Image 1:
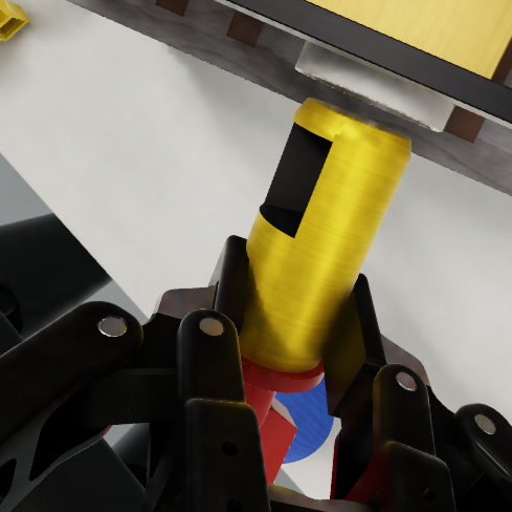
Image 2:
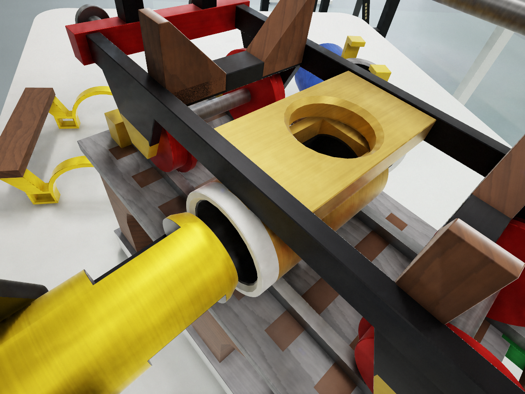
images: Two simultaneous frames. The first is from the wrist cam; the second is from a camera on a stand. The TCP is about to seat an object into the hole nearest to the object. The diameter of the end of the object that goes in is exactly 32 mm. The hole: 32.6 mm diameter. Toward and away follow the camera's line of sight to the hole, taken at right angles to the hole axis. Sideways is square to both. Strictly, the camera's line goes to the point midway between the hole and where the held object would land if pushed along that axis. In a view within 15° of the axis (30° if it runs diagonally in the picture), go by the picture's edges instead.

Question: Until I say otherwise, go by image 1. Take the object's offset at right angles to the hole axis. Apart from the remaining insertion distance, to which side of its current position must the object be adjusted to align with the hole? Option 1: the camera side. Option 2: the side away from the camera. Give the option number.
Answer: 2
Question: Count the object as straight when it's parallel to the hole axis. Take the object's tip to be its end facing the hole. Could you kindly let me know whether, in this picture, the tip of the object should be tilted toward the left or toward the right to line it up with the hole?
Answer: The tip should be tilted toward the right.
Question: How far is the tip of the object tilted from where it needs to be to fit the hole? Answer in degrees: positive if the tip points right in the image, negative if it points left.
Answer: -2°
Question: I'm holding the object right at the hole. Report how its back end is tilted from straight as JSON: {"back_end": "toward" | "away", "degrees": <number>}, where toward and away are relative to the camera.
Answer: {"back_end": "away", "degrees": 2}
